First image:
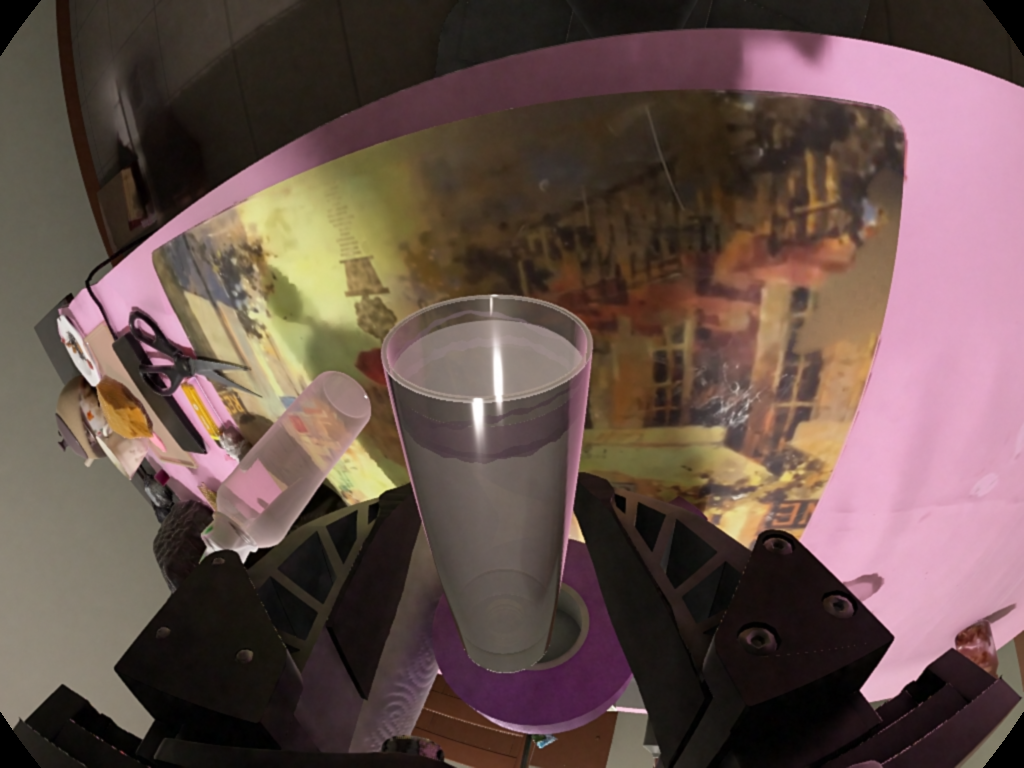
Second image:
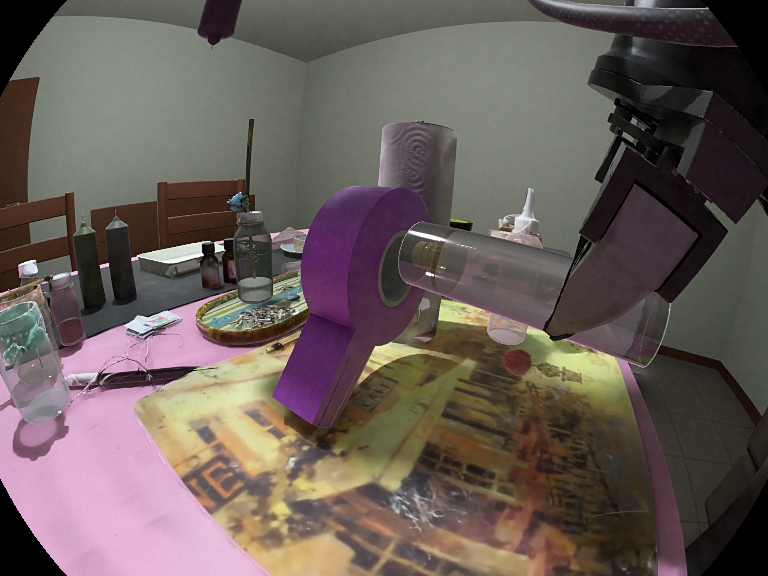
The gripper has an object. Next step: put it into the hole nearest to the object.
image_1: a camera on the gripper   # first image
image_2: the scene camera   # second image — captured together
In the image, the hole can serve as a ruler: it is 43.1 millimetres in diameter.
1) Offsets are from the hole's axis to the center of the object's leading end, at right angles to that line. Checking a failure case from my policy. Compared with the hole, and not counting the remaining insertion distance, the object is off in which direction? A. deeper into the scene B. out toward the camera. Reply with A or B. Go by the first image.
B

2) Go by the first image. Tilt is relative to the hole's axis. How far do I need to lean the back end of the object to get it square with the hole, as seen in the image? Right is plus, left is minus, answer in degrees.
-8°

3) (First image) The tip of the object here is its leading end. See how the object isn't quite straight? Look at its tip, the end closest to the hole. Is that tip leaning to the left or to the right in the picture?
Left

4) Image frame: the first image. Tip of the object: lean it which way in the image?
Right

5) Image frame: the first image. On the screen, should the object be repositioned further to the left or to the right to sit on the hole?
It should be repositioned further to the right.
